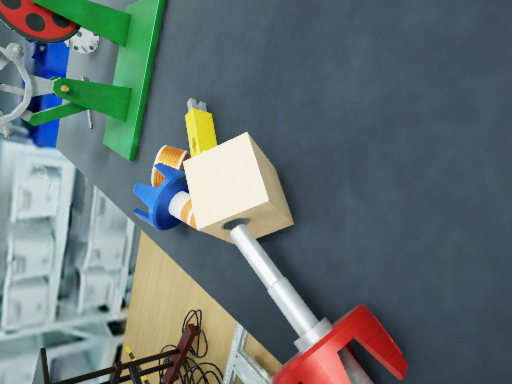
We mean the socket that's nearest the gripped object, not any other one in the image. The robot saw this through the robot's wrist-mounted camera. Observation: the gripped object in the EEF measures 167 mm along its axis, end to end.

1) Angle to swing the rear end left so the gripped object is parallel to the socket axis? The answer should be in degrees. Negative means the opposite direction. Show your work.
Leading end at (236, 229)
50 mm back along its center line: (291, 303)
If it were straight, that would be at (260, 320)
The difference has a component of 33.7 px right
At about 1.97 px/mm, that's 33.7 / 1.97 = 17.1 mm
Its rear end leans asin(17.1 / 50) = 20° that way, so its leading end points left
Answer: 20
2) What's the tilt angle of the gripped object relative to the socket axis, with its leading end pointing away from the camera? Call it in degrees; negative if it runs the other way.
3
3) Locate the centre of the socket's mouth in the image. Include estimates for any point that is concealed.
(235, 224)
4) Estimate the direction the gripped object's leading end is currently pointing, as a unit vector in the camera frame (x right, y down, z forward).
[-0.58, -0.71, 0.40]
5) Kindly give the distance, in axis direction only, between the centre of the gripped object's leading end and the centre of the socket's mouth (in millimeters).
4.4 mm
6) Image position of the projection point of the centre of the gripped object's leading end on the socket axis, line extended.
(237, 230)
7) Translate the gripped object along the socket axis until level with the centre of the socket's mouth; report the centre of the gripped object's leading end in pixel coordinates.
(234, 222)
